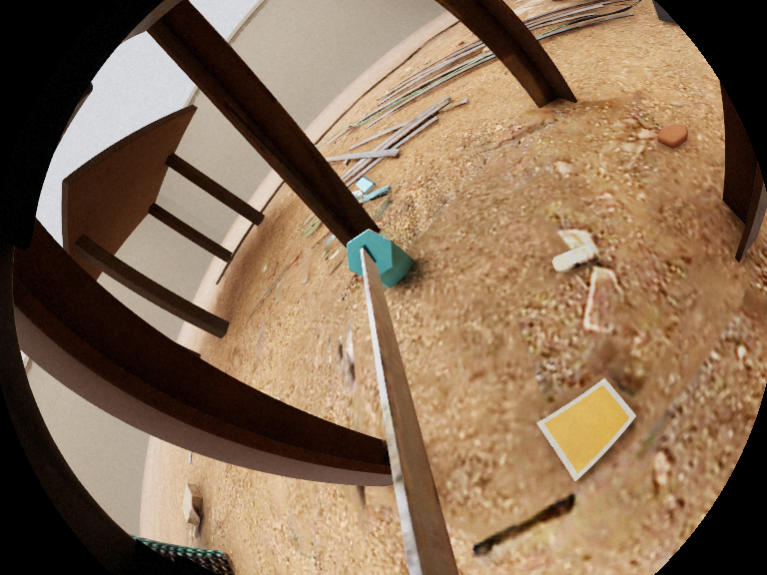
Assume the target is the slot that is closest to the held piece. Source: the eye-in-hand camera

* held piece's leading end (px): [368, 257]
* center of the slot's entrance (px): [369, 255]
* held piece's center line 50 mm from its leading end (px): [374, 287]
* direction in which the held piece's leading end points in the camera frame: [-0.12, -0.44, 0.89]
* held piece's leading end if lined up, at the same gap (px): [368, 261]

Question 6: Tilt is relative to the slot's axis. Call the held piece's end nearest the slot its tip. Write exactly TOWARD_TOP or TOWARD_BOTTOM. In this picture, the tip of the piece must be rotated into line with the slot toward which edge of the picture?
TOWARD_BOTTOM

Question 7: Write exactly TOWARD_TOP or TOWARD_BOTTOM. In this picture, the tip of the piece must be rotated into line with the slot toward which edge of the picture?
TOWARD_BOTTOM

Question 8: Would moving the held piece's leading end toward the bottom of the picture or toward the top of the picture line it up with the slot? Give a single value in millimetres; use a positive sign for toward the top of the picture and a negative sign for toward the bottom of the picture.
-3

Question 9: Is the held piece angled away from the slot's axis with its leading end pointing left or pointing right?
left

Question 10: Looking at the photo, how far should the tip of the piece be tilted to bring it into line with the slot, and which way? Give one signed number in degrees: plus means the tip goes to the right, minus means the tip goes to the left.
5°
